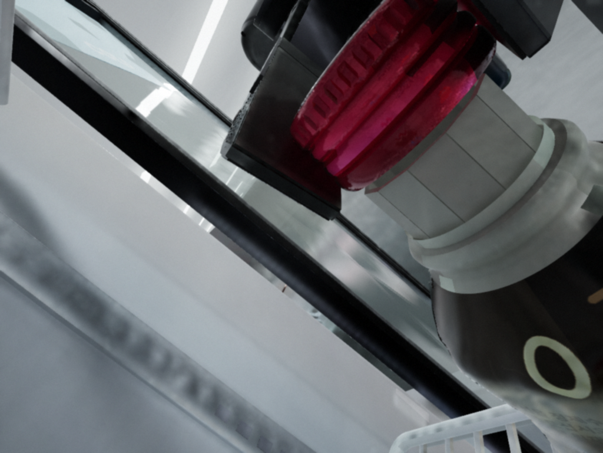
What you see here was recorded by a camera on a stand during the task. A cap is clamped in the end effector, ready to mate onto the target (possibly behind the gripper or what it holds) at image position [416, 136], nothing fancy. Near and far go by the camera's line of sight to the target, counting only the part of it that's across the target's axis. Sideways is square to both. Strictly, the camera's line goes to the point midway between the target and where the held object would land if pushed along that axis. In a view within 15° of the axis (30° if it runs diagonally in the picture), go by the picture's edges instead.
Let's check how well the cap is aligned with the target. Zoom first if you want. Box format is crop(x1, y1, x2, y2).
crop(290, 0, 580, 290)
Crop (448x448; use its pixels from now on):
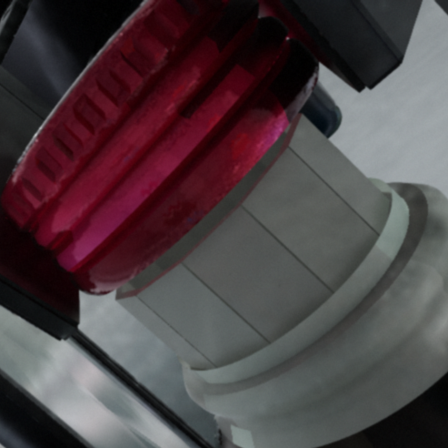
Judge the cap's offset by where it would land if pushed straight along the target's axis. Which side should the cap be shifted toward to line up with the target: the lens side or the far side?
the far side
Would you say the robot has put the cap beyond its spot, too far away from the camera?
No
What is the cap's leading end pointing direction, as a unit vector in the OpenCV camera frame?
[0.74, 0.66, 0.10]
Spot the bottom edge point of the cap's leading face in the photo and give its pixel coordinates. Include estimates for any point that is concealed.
(92, 295)
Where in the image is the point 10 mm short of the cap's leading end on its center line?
(137, 142)
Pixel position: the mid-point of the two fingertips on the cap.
(105, 170)
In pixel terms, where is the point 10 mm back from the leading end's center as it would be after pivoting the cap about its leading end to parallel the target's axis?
(136, 144)
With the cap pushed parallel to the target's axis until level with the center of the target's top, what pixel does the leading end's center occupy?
(205, 208)
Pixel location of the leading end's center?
(191, 195)
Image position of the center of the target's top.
(195, 211)
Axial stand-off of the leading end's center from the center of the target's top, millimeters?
2.6 mm
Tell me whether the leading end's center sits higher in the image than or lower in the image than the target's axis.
higher
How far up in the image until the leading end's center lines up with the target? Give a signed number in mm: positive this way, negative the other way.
-1.1
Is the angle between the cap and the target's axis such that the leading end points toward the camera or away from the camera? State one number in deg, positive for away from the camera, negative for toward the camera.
-1
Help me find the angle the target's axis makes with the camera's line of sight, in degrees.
79°
